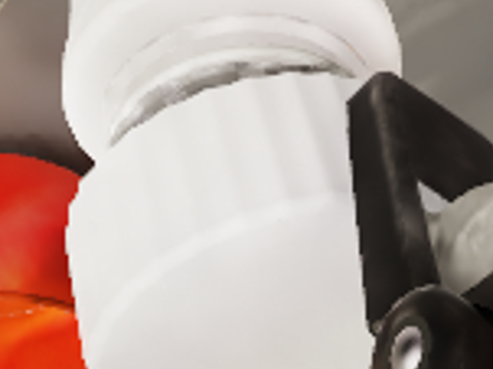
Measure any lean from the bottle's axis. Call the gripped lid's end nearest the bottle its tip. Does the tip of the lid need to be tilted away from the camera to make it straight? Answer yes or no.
yes

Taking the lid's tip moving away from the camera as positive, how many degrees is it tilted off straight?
-3°

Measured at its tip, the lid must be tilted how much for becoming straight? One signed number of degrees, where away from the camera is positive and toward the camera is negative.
+3°

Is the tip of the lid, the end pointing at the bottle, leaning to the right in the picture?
No
